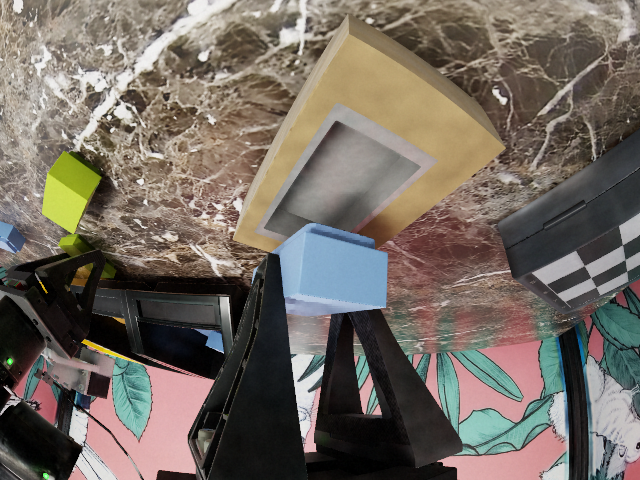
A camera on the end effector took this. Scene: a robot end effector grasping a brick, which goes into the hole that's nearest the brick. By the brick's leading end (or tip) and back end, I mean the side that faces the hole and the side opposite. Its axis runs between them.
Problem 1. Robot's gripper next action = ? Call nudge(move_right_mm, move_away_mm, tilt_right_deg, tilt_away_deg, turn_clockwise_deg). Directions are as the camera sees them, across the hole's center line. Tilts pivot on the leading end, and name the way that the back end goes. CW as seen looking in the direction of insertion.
nudge(6.7, -17.6, 0, -14, 0)
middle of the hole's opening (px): (331, 200)
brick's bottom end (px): (310, 251)
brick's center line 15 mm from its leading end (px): (306, 286)
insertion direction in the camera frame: [0.07, -0.83, 0.56]
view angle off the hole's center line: 48°
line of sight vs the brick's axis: 72°
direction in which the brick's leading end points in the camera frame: [0.09, -0.94, 0.34]
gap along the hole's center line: 13 mm
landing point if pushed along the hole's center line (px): (313, 225)
